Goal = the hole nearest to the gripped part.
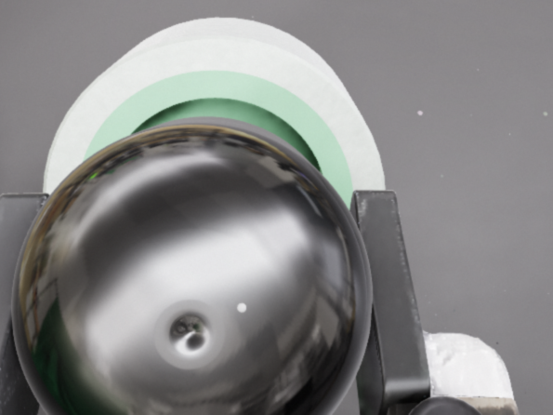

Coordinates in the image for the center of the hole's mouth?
(216, 207)
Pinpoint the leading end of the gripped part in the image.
(206, 254)
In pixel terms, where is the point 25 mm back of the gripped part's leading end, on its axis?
(200, 283)
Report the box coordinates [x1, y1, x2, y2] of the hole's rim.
[104, 97, 327, 308]
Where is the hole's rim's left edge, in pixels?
(104, 189)
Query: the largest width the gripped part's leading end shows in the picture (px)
279 px
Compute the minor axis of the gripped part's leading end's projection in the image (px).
272 px
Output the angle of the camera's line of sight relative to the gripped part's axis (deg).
10.8°
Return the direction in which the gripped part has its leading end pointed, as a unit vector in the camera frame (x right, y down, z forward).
[-0.09, -0.05, 0.99]
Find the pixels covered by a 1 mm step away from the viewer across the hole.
3.7
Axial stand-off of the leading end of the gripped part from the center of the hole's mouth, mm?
50.1 mm
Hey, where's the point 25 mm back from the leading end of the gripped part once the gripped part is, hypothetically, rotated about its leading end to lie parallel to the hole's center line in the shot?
(196, 315)
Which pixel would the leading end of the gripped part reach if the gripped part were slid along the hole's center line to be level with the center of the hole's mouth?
(219, 178)
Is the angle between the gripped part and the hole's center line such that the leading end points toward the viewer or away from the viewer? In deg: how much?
away, 12.1°
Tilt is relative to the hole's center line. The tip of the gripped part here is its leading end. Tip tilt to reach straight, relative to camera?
12.1° toward the camera.
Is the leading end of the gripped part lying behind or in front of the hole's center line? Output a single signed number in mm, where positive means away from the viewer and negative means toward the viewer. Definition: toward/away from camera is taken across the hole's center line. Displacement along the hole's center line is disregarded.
-7.7
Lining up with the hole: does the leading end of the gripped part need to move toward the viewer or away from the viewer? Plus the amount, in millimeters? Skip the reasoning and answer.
away, 7.7 mm
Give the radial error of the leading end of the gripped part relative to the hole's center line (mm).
7.7 mm
